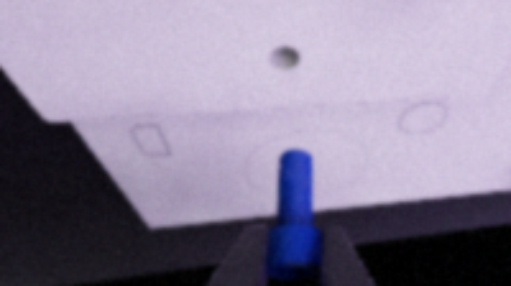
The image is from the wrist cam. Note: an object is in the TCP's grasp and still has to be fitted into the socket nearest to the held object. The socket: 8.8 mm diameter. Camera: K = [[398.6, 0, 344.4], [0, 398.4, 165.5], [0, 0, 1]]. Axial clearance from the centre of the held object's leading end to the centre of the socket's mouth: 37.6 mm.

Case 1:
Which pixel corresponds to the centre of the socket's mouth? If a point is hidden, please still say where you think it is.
(284, 59)

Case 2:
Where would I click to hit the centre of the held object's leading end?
(296, 158)

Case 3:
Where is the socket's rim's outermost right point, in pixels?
(299, 57)

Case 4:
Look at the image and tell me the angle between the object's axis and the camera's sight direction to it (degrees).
56°

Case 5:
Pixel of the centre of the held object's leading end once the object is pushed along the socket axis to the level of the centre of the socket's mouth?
(282, 53)

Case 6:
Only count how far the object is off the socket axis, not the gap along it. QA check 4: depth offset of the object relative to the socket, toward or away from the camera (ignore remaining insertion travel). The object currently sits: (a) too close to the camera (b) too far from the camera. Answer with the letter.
a

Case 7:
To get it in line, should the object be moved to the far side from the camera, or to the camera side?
To the far side from the camera, 2.2 mm.

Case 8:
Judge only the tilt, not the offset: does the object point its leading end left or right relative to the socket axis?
Right
